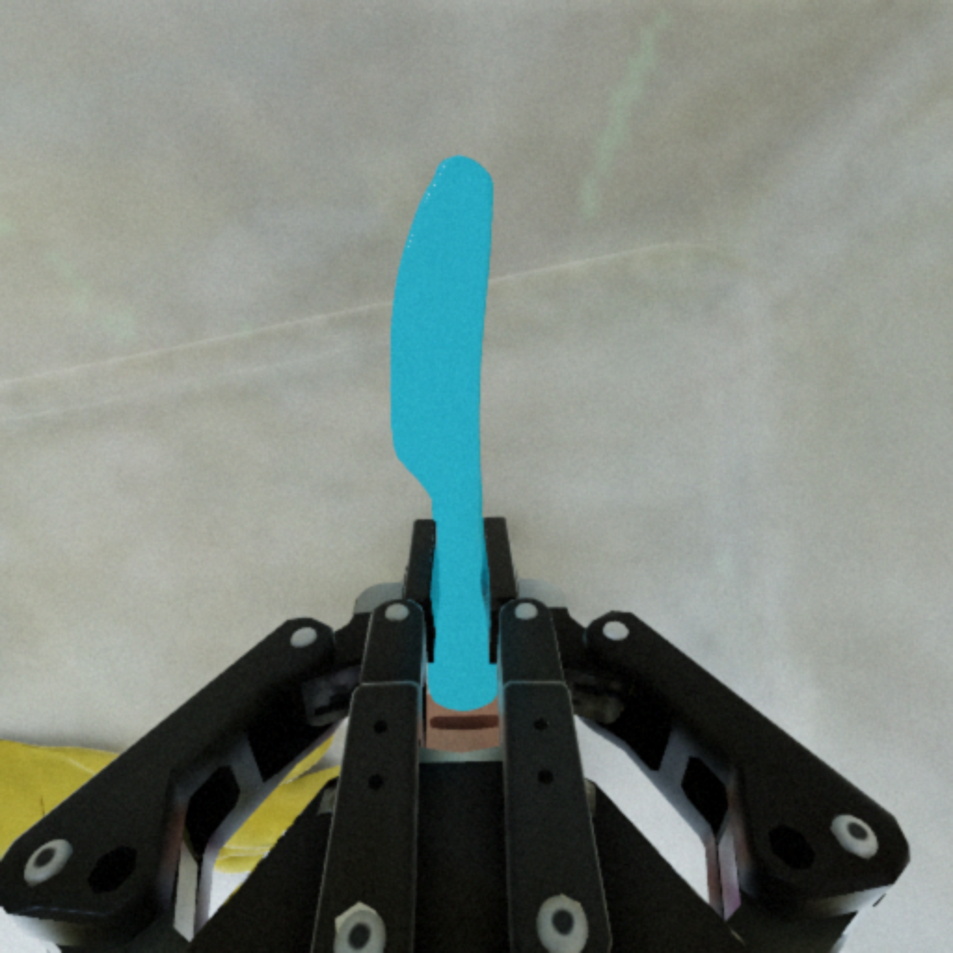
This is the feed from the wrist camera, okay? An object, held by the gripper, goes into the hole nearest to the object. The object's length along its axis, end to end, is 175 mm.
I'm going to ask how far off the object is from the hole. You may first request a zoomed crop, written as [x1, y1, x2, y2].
[290, 430, 650, 790]
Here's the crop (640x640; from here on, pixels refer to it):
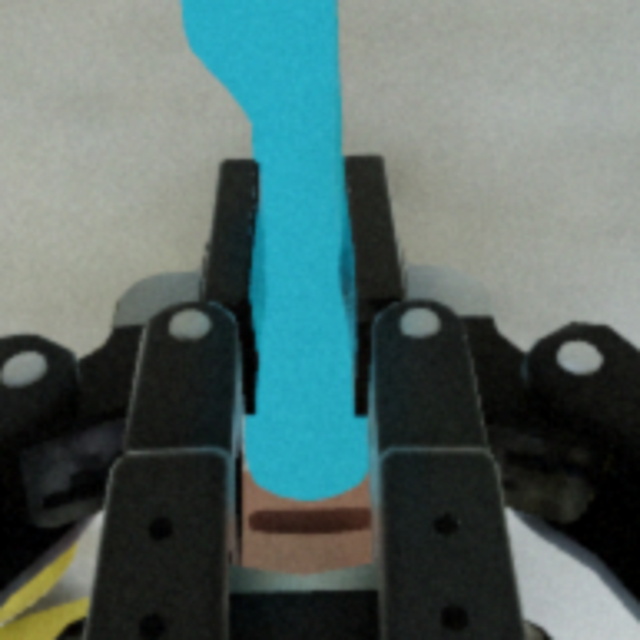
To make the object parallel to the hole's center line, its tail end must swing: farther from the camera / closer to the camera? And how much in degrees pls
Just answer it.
Farther, 14°
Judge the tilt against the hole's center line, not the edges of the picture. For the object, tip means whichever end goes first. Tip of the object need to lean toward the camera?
Yes
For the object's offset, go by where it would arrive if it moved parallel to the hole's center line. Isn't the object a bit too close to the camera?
No
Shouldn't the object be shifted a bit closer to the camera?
Yes
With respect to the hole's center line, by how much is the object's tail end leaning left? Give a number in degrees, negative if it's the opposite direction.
0
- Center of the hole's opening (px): [313, 521]
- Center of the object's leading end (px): [310, 492]
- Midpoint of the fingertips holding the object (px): [305, 203]
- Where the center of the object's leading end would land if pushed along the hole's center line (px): [310, 510]
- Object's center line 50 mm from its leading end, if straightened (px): [304, 277]
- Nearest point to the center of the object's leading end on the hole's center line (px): [313, 502]
